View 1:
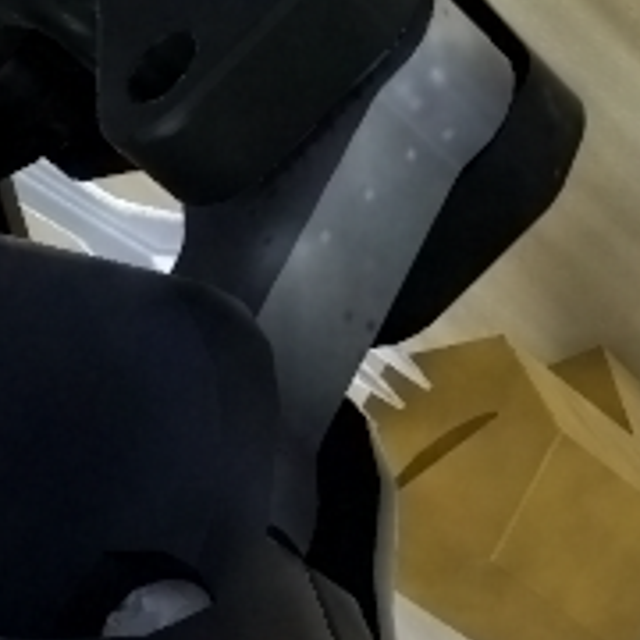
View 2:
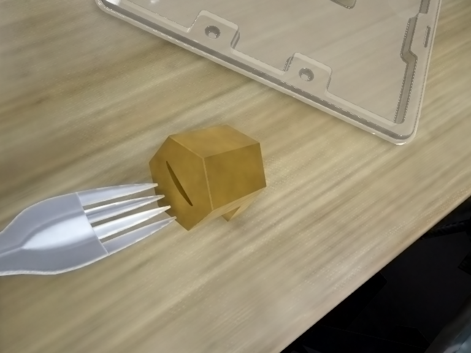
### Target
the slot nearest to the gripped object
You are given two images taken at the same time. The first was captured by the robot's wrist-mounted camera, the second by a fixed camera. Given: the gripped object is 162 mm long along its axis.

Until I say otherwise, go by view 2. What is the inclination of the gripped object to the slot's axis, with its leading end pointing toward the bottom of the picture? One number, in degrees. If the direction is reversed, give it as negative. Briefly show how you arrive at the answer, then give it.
Leading end at [167, 200]
50 mm back along its center line: [49, 239]
If it were straight, that would be at [48, 244]
The difference has a component of 4.5 px toward the top of the picture
At about 3.04 px/mm, that's 4.5 / 3.04 = 1.5 mm
Its back end leans asin(1.5 / 50) = 2° that way, so its leading end points toward the bottom of the picture
=> 2
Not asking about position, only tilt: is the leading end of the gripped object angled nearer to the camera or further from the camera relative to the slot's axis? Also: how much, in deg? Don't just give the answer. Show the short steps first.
Leading end at [167, 200]
50 mm back along its center line: [49, 239]
If it were straight, that would be at [48, 244]
The difference has a component of 2.9 px nearer to the camera
At about 0.98 px/mm, that's 2.9 / 0.98 = 3.0 mm
Its back end leans asin(3.0 / 50) = 3° that way, so its leading end points further from the camera
=> further, 3 degrees
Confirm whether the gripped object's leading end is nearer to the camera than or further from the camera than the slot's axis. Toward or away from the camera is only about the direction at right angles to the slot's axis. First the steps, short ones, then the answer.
View 2: leading end at [167, 200], slot at [178, 184]
View 1: leading end at [389, 418], slot at [436, 450]
Let g be the gap along the axis, d the offset away from view 2's camera, and s the offset downward in view 2
s ≈ 5.2 mm
In view 2 it looks 6.6 mm out along the axis: 0.8 g + 0.6 d - 0.01 s = 6.6
In view 1 it looks 0.2 mm across the axis (down is positive): -0.63 d + 0.77 s = 0.2
Solving: g = 3.8 mm, d = 6.0 mm
=> further
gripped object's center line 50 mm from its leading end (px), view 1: [189, 278]
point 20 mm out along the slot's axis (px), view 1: [356, 392]
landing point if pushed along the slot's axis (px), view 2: [174, 198]
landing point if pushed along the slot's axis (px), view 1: [404, 429]
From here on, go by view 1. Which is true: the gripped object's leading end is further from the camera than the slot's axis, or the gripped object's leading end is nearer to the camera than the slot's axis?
further
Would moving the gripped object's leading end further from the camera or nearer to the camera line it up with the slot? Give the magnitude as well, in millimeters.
nearer, 7.9 mm
